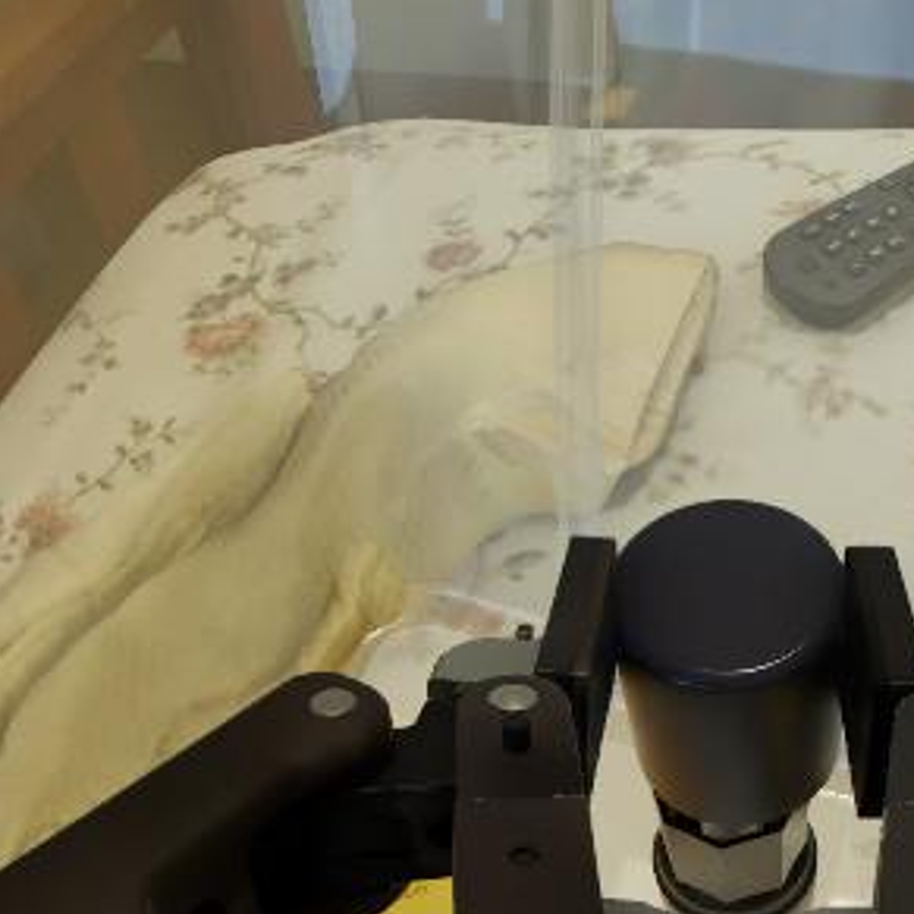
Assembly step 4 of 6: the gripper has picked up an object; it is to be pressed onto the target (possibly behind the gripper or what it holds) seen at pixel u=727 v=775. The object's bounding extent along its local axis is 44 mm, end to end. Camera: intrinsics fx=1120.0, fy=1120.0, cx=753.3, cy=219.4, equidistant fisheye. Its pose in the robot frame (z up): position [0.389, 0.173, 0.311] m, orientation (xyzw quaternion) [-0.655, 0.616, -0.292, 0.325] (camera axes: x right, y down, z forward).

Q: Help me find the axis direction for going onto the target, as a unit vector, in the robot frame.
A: [0.00, 0.00, -1.00]
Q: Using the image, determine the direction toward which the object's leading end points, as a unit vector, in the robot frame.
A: [-0.06, -0.02, -1.00]
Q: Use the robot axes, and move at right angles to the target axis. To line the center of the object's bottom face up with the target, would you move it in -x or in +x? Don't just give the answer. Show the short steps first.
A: Move right ≈ -2.3 mm, along [0.15, -0.99, 0.00]
Move away from the camera ≈ -1.7 mm, along [0.99, 0.15, 0.00]
x: -2.3 × 0.15 + -1.7 × 0.99 = -2.0 mm
Answer: -x
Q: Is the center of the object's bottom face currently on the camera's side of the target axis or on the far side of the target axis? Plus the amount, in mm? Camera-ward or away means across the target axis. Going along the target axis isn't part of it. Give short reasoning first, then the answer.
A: Leading end at [738, 736], target at [727, 775]
Gap along the axis ≈ 12.7 mm
Pushed straight on, it lands at [740, 765]
Its miss has a component of 8.6 px away from the camera
Scale that way ≈ 5.0 px/mm
Offset = 8.6 / 5.0 = 1.7 mm
Answer: 1.7 mm to the far side
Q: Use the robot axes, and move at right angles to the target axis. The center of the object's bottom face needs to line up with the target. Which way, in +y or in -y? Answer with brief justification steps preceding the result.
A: Move right ≈ -2.3 mm, along [0.15, -0.99, 0.00]
Move away from the camera ≈ -1.7 mm, along [0.99, 0.15, 0.00]
y: -2.3 × -0.99 + -1.7 × 0.15 = 2.0 mm
Answer: +y
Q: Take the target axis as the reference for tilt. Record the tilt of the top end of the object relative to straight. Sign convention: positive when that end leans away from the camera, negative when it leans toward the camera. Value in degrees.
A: 4°
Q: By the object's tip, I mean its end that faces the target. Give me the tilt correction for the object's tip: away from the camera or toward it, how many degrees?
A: Away from the camera, 4°
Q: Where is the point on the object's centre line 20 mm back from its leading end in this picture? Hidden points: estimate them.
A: [733, 674]
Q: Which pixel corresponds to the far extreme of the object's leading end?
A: [731, 652]
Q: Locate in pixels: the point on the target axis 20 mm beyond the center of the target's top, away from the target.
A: [723, 727]
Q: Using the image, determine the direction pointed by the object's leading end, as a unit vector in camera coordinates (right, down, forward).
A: [0.03, 0.82, 0.56]
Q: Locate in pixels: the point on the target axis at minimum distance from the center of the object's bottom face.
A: [725, 745]
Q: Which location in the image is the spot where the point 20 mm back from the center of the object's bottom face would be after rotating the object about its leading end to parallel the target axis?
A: [734, 681]
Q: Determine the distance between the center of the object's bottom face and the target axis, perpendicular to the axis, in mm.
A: 2.9
